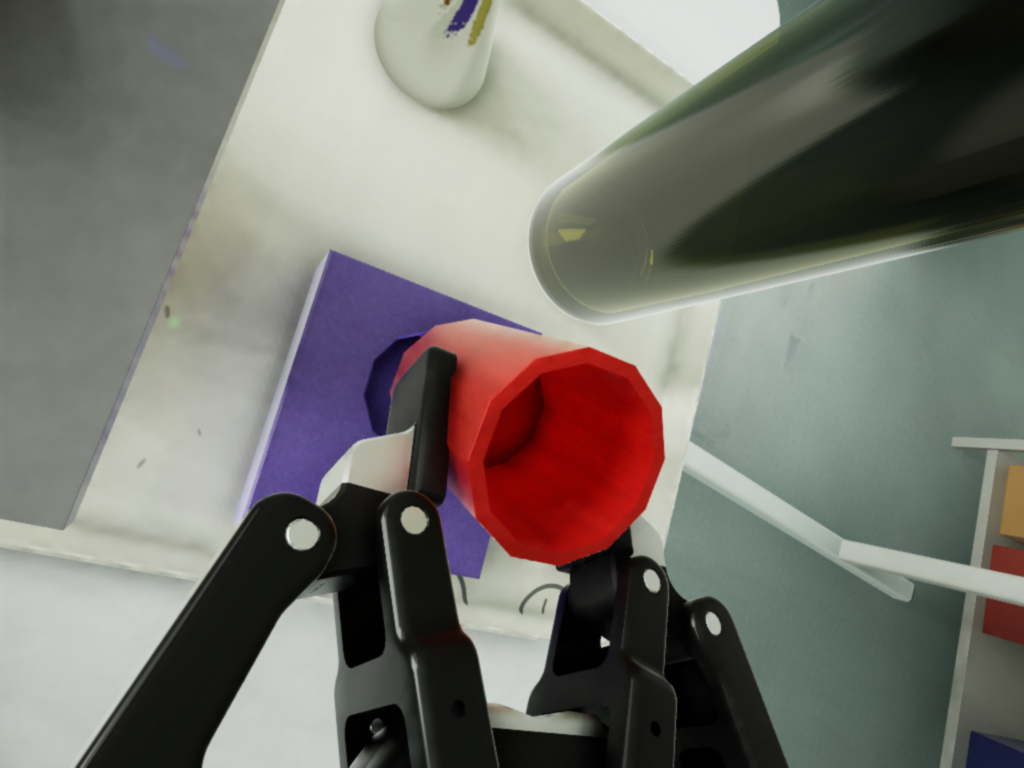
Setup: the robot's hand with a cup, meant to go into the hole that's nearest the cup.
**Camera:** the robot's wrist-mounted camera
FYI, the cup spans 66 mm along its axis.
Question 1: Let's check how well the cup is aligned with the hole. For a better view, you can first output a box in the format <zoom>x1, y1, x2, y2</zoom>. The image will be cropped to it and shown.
<zoom>260, 160, 640, 540</zoom>
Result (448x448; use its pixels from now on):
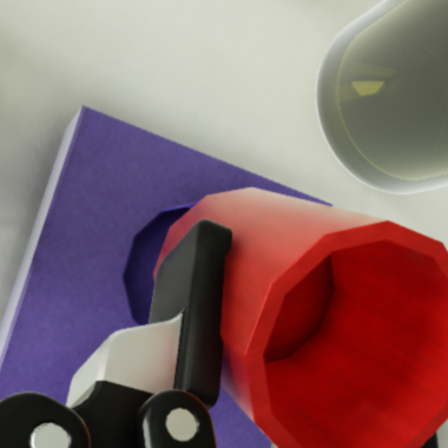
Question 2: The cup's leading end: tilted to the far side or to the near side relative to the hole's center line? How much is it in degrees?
Far side, 3.1°
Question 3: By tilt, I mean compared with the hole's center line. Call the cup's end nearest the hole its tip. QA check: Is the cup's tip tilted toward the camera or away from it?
The tip is tilted 3.1° away from the camera.
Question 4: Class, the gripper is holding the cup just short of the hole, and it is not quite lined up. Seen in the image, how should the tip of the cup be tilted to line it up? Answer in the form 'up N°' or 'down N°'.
down 12.5°
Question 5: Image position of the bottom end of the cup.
[241, 276]
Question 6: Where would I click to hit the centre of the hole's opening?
[201, 278]
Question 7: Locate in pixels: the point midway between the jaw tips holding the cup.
[295, 274]
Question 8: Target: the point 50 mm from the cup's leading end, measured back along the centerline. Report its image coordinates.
[328, 328]
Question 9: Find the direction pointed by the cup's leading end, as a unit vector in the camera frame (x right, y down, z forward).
[-0.40, -0.18, 0.90]
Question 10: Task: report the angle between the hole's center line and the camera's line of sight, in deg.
18.9°
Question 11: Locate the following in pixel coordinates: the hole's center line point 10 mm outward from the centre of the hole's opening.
[213, 278]
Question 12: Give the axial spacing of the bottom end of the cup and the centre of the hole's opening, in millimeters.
30.9 mm
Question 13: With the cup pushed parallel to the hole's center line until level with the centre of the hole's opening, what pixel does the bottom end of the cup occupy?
[202, 278]
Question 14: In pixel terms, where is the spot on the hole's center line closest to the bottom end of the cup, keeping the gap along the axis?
[241, 276]
